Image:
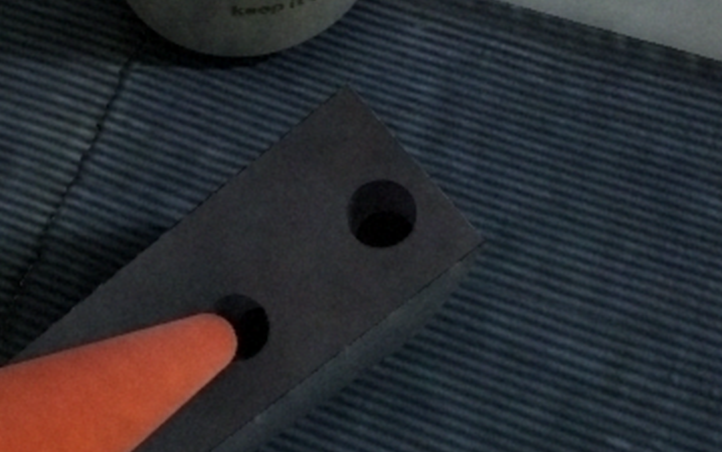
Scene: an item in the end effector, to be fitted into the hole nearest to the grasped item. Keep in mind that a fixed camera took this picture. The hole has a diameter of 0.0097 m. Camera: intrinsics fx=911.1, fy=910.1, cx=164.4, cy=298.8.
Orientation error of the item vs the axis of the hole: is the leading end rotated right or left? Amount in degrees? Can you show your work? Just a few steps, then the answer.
Leading end at [208, 342]
50 mm back along its center line: [139, 379]
If it were straight, that would be at [90, 320]
The difference has a component of 48.1 px right
At about 10.72 px/mm, that's 48.1 / 10.72 = 4.5 mm
Its tail end leans asin(4.5 / 50) = 5° that way, so its leading end points left
Final answer: 5° left
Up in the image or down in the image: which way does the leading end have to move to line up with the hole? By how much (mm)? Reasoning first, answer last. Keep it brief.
Leading end at [208, 342], hole at [235, 327]
Gap along the axis ≈ 3.0 mm
Pushed straight in, it lands at [212, 343]
Its miss has a component of 15.3 px down in the image
Scale that way ≈ 6.88 px/mm
Offset = 15.3 / 6.88 = 2.2 mm
Final answer: 2.2 mm up
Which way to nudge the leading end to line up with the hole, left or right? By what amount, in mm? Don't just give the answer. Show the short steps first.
Leading end at [208, 342], hole at [235, 327]
Gap along the axis ≈ 3.0 mm
Pushed straight in, it lands at [212, 343]
Its miss has a component of 23.3 px left
Scale that way ≈ 6.78 px/mm
Offset = 23.3 / 6.78 = 3.4 mm
Final answer: 3.4 mm right
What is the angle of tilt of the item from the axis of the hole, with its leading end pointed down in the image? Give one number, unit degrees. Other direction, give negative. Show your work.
Leading end at [208, 342]
50 mm back along its center line: [139, 379]
If it were straight, that would be at [90, 320]
The difference has a component of 59.8 px down in the image
At about 11.25 px/mm, that's 59.8 / 11.25 = 5.3 mm
Its tail end leans asin(5.3 / 50) = 6° that way, so its leading end points up in the image
Final answer: -6
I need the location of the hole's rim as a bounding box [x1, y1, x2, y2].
[202, 294, 269, 361]
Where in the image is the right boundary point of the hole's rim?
[269, 327]
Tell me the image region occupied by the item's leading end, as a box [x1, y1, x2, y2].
[179, 313, 237, 371]
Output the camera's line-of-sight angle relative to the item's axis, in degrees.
8
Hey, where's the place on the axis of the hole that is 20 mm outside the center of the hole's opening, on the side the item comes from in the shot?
[206, 318]
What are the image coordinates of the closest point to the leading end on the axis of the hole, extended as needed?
[231, 326]
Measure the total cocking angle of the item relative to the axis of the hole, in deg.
8
